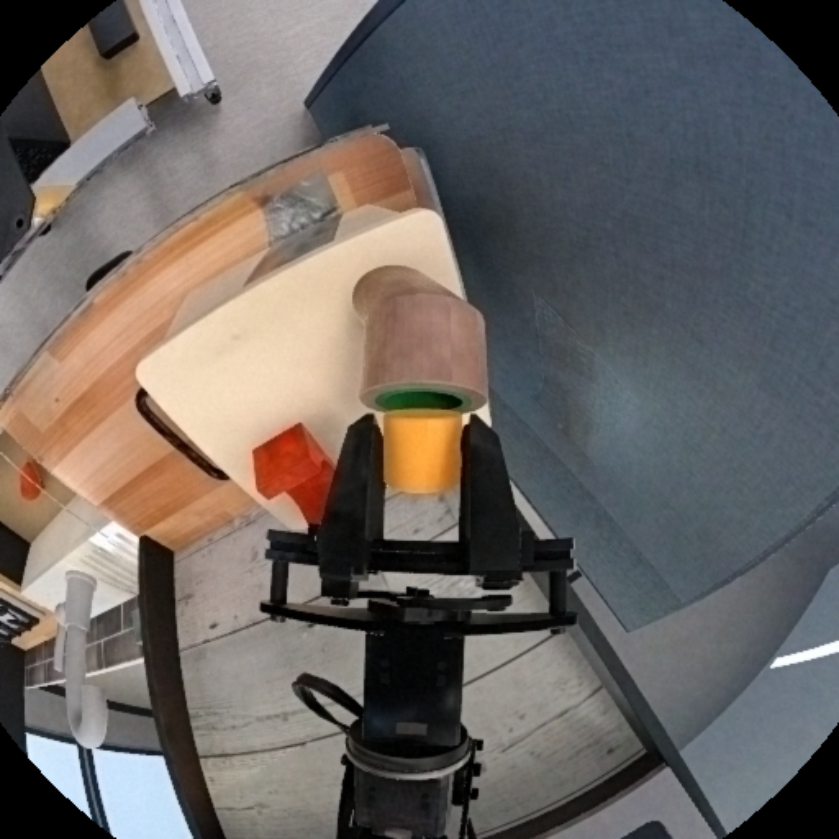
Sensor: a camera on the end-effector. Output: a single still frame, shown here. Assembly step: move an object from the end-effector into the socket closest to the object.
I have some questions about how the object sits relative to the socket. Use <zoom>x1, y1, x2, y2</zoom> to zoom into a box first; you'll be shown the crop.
<zoom>350, 340, 530, 520</zoom>
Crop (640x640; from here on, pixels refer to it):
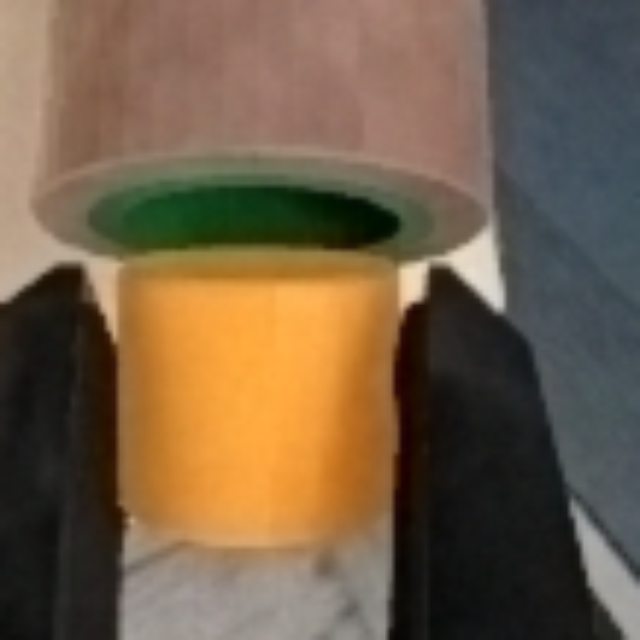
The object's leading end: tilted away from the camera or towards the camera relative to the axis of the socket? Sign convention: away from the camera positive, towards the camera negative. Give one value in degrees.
-21
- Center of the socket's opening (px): (261, 226)
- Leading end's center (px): (257, 260)
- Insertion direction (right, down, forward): [0.02, -0.97, 0.22]
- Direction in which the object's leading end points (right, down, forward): [0.00, -0.99, -0.14]
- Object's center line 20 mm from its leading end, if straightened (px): (254, 466)
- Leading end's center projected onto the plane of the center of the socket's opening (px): (258, 213)
